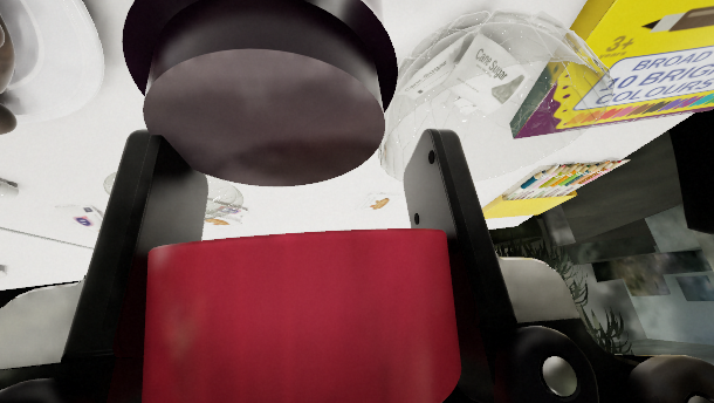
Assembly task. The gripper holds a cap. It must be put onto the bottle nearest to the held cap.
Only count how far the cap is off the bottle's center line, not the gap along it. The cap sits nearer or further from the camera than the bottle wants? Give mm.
Further, 5.2 mm.

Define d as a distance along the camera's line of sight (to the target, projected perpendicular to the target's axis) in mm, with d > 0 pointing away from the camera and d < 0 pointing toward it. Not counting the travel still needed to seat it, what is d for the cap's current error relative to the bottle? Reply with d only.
5.2

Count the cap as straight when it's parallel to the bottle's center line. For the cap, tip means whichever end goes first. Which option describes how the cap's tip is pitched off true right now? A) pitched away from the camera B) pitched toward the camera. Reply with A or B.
B

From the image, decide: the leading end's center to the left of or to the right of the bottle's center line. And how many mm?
right, 5.5 mm
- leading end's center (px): [309, 242]
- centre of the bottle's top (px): [276, 141]
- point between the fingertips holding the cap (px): [306, 144]
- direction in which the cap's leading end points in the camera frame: [-0.07, -0.98, 0.19]
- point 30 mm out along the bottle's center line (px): [277, 307]
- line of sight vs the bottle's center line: 57°
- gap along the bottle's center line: 18.9 mm
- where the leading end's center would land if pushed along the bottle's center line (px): [304, 155]
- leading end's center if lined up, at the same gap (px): [277, 237]
